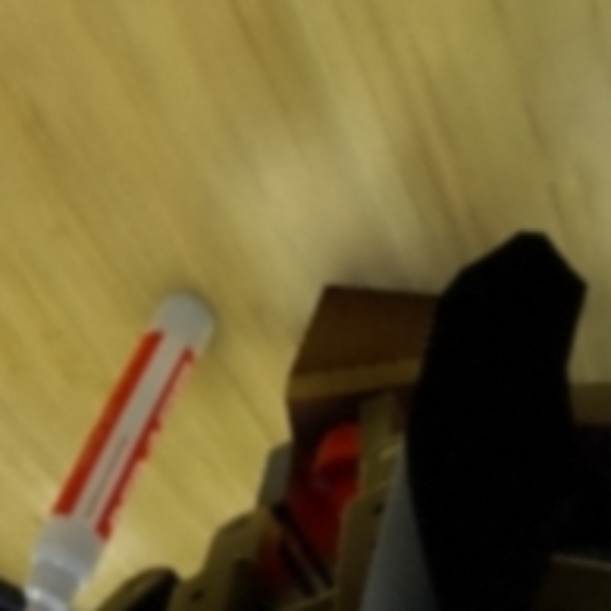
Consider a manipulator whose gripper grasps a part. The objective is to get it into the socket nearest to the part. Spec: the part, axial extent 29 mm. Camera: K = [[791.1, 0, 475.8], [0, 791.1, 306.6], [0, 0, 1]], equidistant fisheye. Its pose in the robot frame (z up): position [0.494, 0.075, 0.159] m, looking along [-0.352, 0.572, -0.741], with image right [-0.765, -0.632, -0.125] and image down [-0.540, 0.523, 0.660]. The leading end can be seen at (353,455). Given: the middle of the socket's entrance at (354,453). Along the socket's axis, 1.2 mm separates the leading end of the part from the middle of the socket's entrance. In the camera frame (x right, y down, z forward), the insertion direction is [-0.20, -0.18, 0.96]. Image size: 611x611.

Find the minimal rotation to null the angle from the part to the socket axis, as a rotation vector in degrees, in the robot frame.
[2, -2, -1]
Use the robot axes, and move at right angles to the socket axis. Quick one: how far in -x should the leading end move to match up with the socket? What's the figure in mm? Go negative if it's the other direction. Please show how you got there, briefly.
Move right ≈ 0.4 mm, along [-0.74, -0.58, -0.34]
Move away from the camera ≈ 0.0 mm, along [-0.67, 0.56, 0.48]
x: 0.4 × -0.74 + 0.0 × -0.67 = -0.3 mm
Answer: 0.3
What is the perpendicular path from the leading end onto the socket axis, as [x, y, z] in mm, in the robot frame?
[-0.2, -0.2, -0.1]
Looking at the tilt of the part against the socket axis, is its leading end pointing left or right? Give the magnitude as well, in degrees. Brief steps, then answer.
Leading end at (353,455)
20 mm back along its center line: (353,491)
If it were straight, that would be at (358,490)
The difference has a component of 5.1 px left
At about 4.93 px/mm, that's 5.1 / 4.93 = 1.0 mm
Its back end leans asin(1.0 / 20) = 3° that way, so its leading end points right
Answer: 3° right
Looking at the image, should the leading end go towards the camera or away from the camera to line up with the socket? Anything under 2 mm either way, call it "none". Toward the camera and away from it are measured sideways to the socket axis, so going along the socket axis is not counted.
none
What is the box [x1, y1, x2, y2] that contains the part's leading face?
[319, 423, 387, 486]
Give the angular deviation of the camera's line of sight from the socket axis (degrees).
21
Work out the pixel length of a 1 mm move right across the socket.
4.4
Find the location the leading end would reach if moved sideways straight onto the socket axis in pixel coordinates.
(355,455)
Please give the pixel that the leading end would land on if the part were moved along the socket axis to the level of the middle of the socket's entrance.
(353,453)
